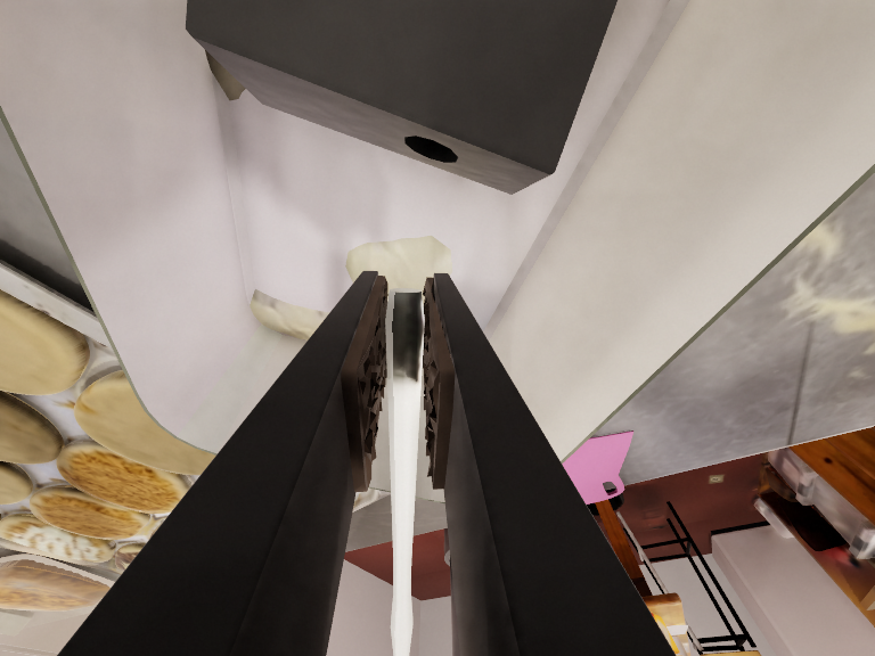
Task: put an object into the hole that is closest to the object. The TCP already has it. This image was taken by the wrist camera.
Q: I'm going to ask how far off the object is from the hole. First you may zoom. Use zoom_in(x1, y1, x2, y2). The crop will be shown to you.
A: zoom_in(200, 120, 630, 550)
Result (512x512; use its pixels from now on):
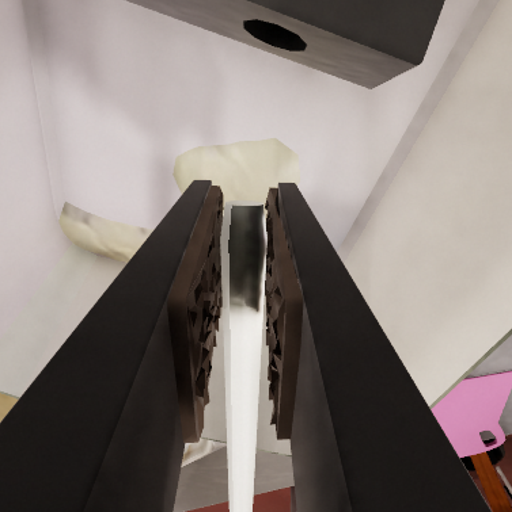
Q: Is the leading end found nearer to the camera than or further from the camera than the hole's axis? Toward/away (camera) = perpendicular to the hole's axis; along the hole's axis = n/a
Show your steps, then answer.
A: Leading end at [244, 202], hole at [275, 36]
Gap along the axis ≈ 30.1 mm
Pushed straight in, it lands at [287, 44]
Its miss has a component of 3.3 px further from the camera
Scale that way ≈ 1.78 px/mm
Offset = 3.3 / 1.78 = 1.9 mm
So: Further
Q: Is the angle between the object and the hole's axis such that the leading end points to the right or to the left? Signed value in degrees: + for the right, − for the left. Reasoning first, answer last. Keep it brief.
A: Leading end at [244, 202]
50 mm back along its center line: [241, 409]
If it were straight, that would be at [189, 403]
The difference has a component of 51.5 px to the right
At about 4.18 px/mm, that's 51.5 / 4.18 = 12.3 mm
Its tail end leans asin(12.3 / 50) = 14° that way, so its leading end points to the left
So: -14
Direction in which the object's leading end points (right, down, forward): [0.04, -0.96, -0.26]
